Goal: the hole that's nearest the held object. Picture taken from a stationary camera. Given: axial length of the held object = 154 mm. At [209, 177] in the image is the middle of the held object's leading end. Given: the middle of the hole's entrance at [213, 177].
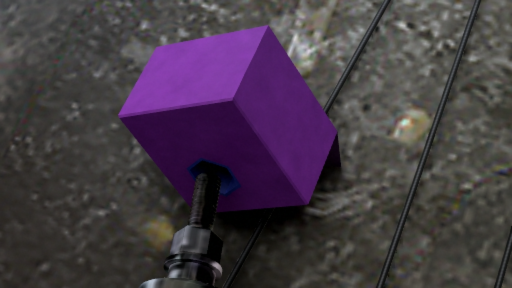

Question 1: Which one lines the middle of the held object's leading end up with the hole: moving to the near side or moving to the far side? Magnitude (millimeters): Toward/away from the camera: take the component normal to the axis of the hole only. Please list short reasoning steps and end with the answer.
Leading end at [209, 177], hole at [213, 177]
Gap along the axis ≈ 2.1 mm
Pushed straight in, it lands at [211, 171]
Its miss has a component of 4.3 px to the near side
Scale that way ≈ 1.92 px/mm
Offset = 4.3 / 1.92 = 2.2 mm
Final answer: far side, 2.2 mm
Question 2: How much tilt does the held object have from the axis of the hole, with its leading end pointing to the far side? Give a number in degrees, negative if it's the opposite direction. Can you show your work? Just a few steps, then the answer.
If it were straight, the held object would be seen about 56° from end-on
It's seen about 62° from end-on
Its tail end leans 62 - 56 = 6° to the far side, so its leading end points to the near side
Final answer: -6
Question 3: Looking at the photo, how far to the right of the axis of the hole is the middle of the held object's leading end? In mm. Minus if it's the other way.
-1.2
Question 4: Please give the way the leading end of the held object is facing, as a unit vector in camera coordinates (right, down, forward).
[0.14, -0.86, 0.50]
